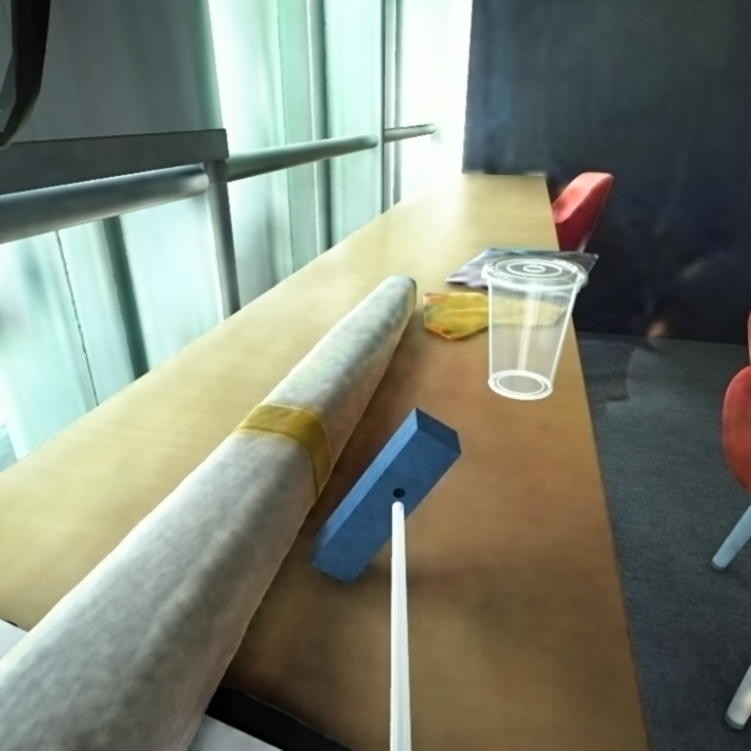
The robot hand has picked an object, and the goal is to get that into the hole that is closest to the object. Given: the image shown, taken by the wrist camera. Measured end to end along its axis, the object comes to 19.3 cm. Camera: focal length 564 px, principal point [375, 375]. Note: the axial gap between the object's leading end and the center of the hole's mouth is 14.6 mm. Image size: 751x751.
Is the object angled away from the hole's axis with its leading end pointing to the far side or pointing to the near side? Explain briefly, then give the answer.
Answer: Leading end at [398, 506]
50 mm back along its center line: [398, 565]
If it were straight, that would be at [399, 579]
The difference has a component of 12.8 px to the near side
At about 1.74 px/mm, that's 12.8 / 1.74 = 7.4 mm
Its back end leans asin(7.4 / 50) = 9° that way, so its leading end points to the far side
Answer: Far side
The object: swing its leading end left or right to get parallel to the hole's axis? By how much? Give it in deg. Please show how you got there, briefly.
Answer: Leading end at [398, 506]
50 mm back along its center line: [398, 565]
If it were straight, that would be at [399, 579]
The difference has a component of 0.6 px left
At about 2.29 px/mm, that's 0.6 / 2.29 = 0.3 mm
Its back end leans asin(0.3 / 50) = 0° that way
Answer: 0°
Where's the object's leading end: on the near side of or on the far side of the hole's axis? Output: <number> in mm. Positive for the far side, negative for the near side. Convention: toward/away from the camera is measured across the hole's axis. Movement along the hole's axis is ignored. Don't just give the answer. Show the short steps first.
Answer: Leading end at [398, 506], hole at [399, 493]
Gap along the axis ≈ 14.6 mm
Pushed straight in, it lands at [397, 489]
Its miss has a component of 3.5 px to the near side
Scale that way ≈ 1.51 px/mm
Offset = 3.5 / 1.51 = 2.3 mm
Answer: -2.3
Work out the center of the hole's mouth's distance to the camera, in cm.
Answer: 31.4 cm
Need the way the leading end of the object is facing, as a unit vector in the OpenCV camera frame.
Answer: [0.03, -0.29, 0.96]
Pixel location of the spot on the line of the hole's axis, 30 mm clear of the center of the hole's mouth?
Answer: [399, 530]
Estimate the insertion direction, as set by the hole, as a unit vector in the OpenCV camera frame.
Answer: [0.02, -0.42, 0.91]
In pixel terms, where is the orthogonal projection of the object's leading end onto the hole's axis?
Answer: [399, 510]
